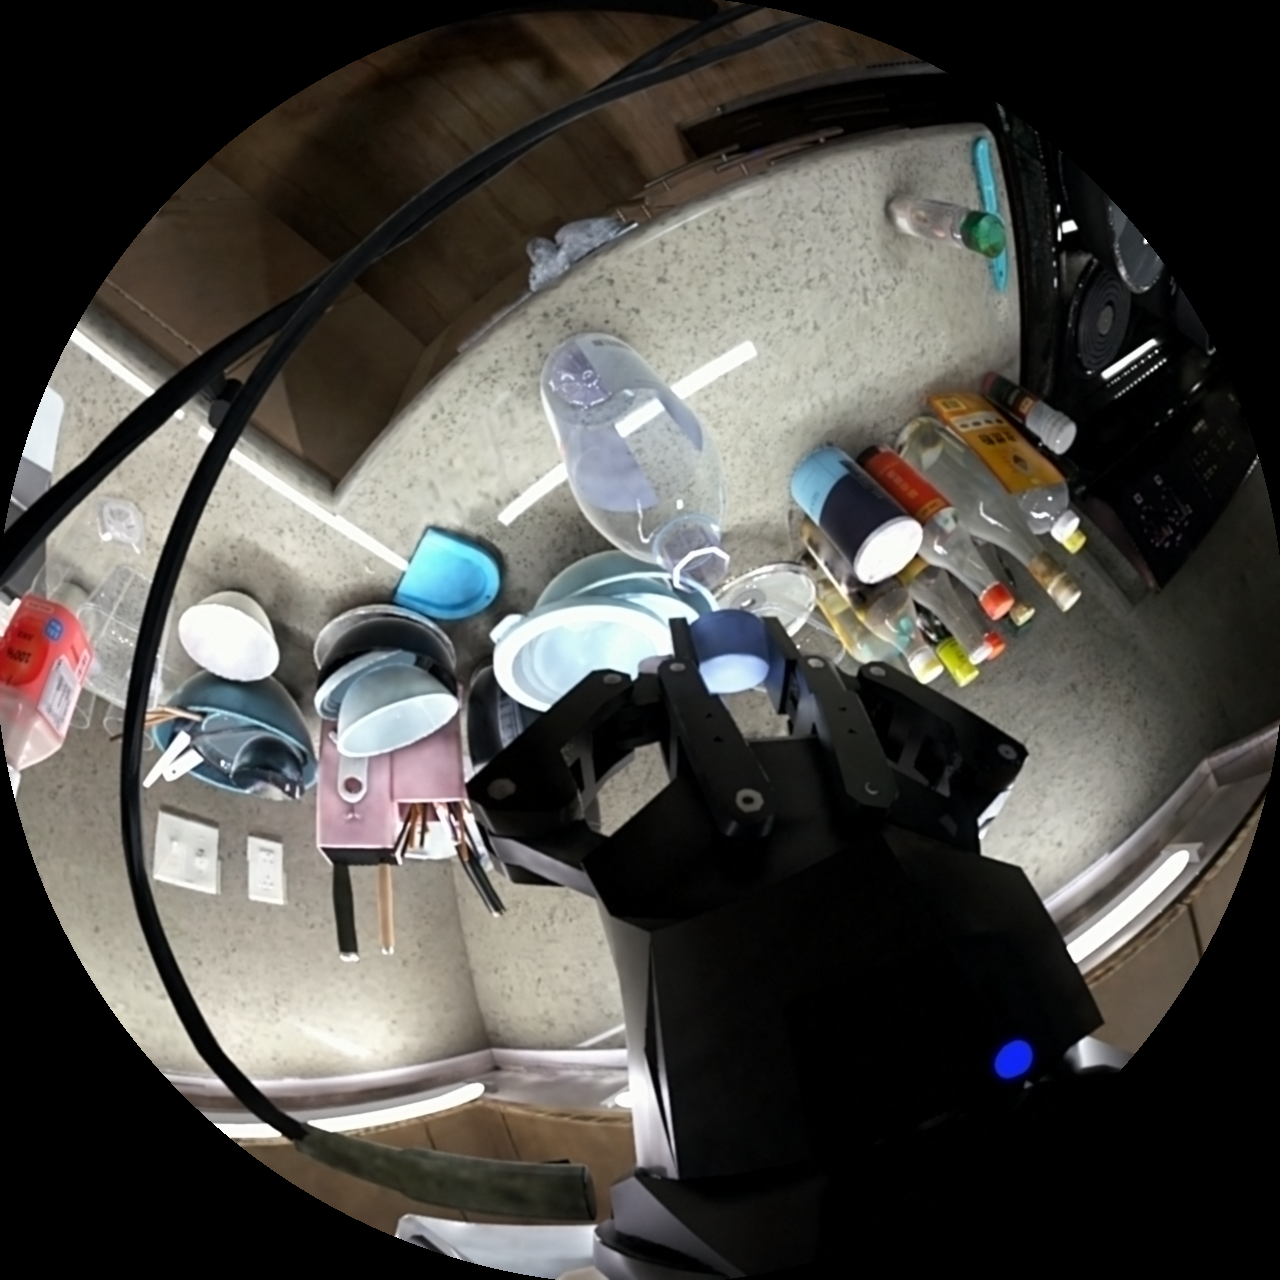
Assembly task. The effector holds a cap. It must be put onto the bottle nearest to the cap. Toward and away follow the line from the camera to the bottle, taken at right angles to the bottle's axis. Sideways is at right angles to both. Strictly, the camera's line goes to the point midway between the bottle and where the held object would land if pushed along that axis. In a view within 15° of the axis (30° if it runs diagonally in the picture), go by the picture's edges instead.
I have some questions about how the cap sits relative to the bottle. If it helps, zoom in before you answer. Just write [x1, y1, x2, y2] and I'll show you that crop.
[610, 540, 790, 720]
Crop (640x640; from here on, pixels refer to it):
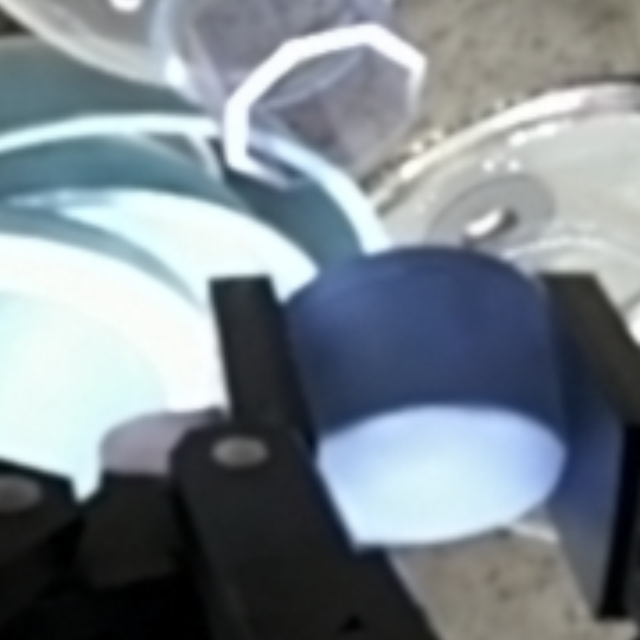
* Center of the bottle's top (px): (327, 111)
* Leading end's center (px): (407, 329)
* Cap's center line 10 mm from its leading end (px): (417, 408)
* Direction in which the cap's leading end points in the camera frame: [0.00, -0.83, 0.56]
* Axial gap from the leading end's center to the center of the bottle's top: 25.8 mm
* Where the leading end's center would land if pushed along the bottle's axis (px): (322, 161)

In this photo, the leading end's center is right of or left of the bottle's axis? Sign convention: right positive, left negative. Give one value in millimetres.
-3.2

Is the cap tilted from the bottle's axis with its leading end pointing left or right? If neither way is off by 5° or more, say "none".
Right

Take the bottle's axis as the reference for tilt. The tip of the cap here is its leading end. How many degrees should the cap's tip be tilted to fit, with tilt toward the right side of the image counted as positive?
-16°

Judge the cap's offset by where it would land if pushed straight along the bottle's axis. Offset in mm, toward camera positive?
-7.5 mm

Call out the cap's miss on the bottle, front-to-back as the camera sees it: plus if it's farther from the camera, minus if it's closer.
+7.5 mm
